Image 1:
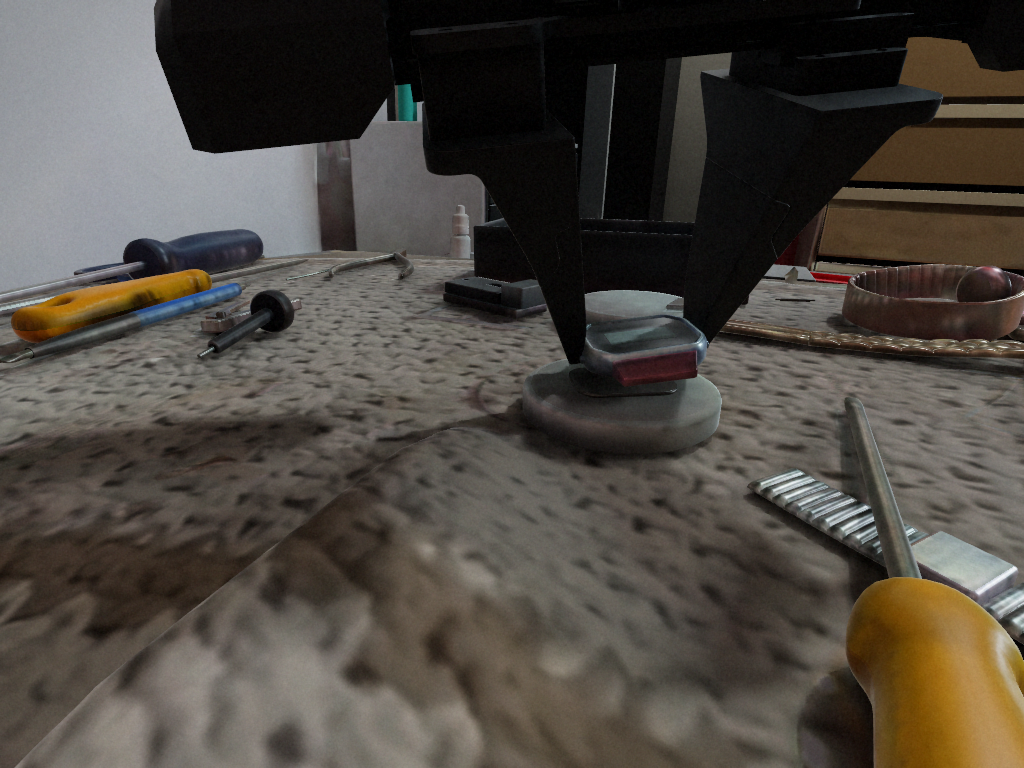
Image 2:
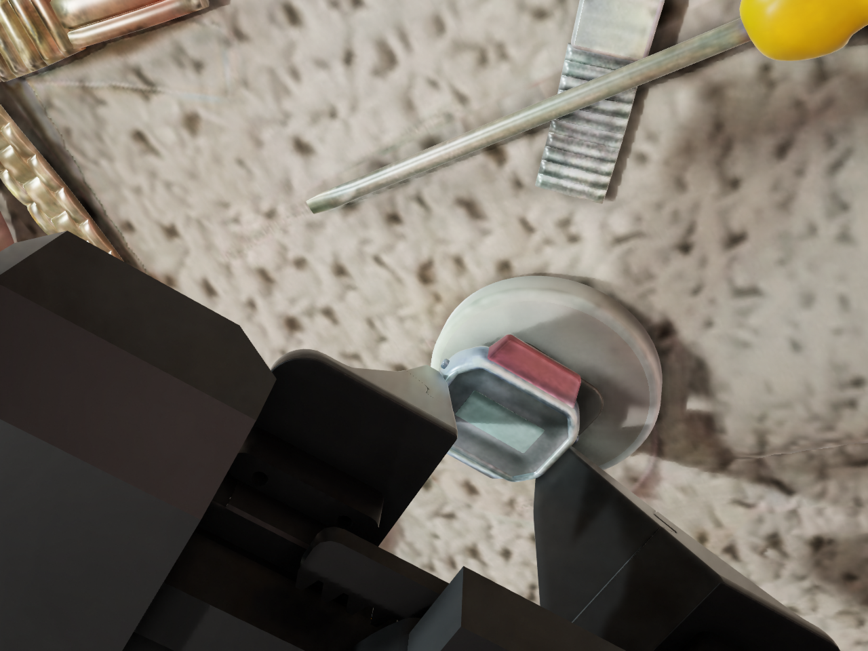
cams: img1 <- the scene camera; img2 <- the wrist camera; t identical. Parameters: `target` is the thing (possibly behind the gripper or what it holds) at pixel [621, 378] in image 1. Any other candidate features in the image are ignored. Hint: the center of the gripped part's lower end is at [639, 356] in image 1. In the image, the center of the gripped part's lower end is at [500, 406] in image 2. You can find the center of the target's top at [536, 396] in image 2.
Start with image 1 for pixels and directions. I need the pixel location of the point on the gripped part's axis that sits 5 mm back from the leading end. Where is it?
[639, 340]

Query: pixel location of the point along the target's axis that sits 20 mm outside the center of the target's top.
[626, 311]

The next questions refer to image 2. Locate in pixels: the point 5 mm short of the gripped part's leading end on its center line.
[498, 419]

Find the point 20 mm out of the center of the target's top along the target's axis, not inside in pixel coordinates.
[521, 449]

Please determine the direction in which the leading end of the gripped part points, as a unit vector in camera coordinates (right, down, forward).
[0.15, -0.53, 0.83]

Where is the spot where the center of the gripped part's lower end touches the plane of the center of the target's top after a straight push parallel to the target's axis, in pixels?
[504, 393]

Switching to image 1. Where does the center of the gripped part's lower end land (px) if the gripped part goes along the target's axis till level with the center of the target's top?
[637, 372]

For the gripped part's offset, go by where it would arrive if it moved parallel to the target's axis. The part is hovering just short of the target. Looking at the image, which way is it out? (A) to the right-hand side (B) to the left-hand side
A

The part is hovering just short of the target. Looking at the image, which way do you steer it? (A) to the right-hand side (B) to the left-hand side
B

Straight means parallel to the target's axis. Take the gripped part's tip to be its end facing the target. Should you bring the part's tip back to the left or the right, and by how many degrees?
The left, 4°

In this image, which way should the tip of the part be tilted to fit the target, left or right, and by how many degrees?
Left, 4 degrees

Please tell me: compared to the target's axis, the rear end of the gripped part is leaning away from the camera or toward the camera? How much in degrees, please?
6° toward

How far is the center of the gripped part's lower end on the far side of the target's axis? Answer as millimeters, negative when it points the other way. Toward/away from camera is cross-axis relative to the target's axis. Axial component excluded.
+6

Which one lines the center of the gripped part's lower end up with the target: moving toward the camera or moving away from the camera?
Toward

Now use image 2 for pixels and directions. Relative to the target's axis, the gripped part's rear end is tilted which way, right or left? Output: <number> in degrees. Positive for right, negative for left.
+7
